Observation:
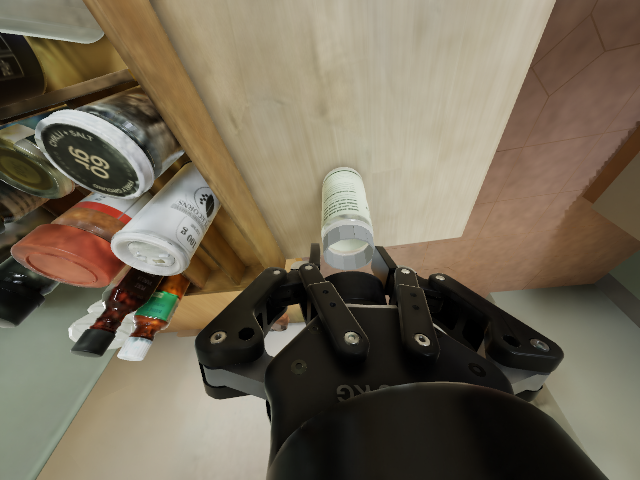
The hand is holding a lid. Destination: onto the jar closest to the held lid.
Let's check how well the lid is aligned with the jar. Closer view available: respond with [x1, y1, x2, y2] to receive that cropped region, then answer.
[310, 220, 420, 330]
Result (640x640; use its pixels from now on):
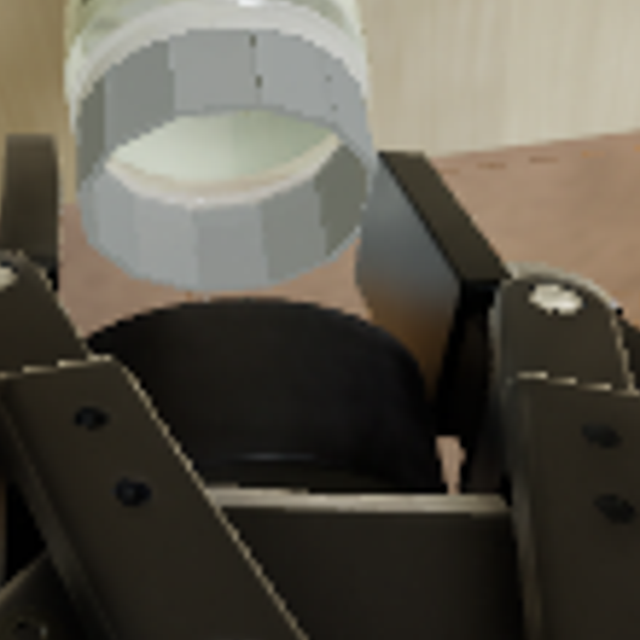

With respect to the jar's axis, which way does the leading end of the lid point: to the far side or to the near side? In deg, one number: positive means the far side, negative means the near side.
0

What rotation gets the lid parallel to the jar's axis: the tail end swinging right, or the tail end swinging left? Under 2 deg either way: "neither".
neither

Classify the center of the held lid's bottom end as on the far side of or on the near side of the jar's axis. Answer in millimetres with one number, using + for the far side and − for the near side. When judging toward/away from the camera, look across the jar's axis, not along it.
+0.5

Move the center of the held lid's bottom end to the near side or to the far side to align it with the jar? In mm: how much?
0.5 mm to the near side
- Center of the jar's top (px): (228, 206)
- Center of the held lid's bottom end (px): (225, 407)
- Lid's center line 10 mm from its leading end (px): (232, 482)
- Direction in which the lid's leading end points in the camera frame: [0.00, -0.73, 0.68]
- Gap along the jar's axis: 31.5 mm
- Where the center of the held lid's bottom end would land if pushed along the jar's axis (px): (206, 210)
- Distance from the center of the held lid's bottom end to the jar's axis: 3.1 mm
